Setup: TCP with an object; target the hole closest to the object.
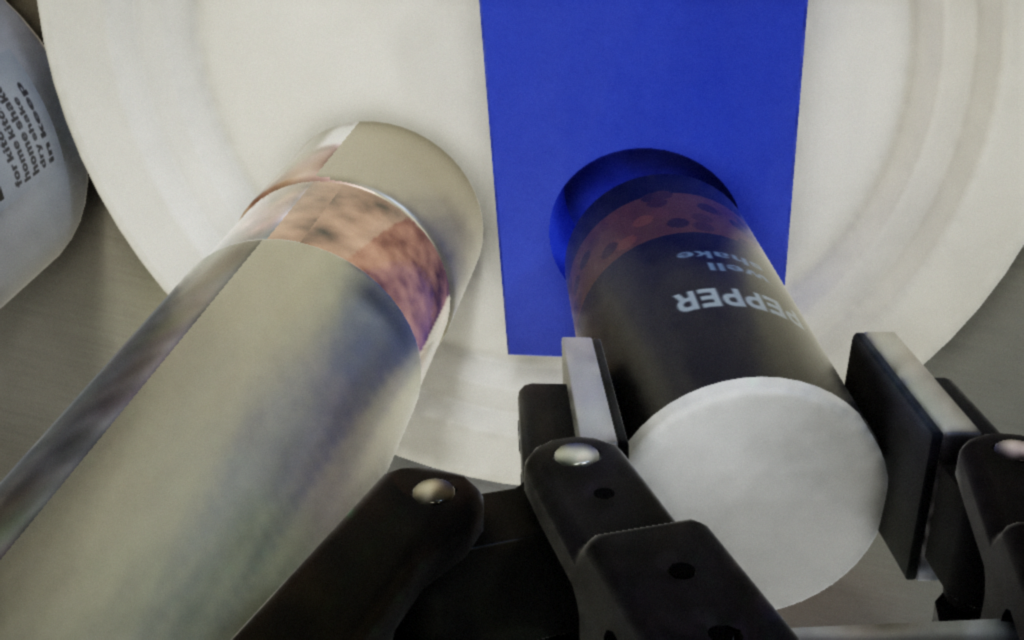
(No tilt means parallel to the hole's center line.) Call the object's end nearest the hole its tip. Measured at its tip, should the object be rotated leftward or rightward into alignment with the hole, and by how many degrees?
Rightward, 11.5°

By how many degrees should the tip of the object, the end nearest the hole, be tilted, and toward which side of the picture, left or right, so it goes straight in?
11.5° to the right

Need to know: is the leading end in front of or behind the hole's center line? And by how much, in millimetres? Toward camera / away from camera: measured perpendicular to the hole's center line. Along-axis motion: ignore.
1.1 mm behind

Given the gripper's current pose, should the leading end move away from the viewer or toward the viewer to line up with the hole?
toward

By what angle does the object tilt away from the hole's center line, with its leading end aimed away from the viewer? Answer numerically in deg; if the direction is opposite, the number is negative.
6.8
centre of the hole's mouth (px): (644, 238)
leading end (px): (657, 261)
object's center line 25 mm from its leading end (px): (677, 313)
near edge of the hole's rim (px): (657, 149)
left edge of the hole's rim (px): (549, 224)
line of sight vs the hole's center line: 28.2 degrees
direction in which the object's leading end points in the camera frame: [-0.03, -0.45, 0.89]
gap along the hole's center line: 7.4 mm
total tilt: 13.4 degrees
